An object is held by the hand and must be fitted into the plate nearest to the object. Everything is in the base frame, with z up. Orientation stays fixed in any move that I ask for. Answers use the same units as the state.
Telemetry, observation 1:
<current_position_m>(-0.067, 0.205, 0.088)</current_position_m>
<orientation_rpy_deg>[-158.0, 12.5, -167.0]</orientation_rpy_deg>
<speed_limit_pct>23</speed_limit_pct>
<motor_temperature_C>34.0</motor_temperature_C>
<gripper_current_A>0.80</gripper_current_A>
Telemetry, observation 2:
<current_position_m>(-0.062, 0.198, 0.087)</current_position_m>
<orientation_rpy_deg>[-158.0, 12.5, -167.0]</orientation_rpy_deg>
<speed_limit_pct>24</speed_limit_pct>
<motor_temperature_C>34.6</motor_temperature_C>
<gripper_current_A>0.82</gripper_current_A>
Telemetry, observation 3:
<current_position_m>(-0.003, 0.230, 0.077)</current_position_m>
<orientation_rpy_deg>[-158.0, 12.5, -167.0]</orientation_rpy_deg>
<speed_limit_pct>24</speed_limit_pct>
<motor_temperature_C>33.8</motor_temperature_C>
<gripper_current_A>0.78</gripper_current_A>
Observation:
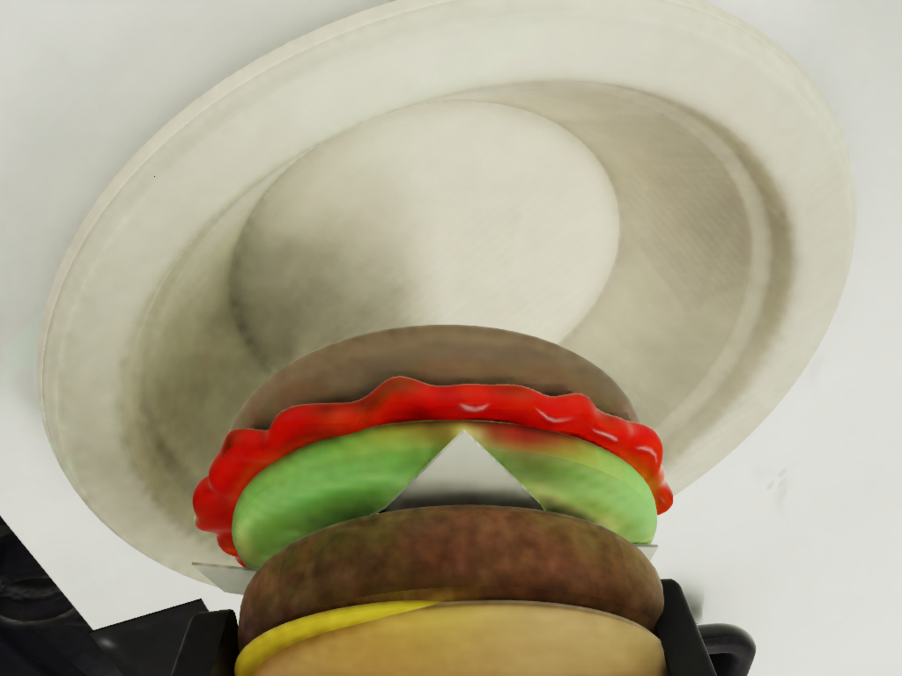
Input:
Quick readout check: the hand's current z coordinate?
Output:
0.077 m
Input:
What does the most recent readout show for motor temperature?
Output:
33.8 C
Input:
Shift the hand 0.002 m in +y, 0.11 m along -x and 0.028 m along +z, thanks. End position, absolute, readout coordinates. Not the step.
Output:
(-0.113, 0.232, 0.105)
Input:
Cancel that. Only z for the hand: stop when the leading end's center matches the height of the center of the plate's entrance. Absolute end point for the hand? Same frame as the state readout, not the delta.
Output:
(-0.003, 0.230, 0.067)
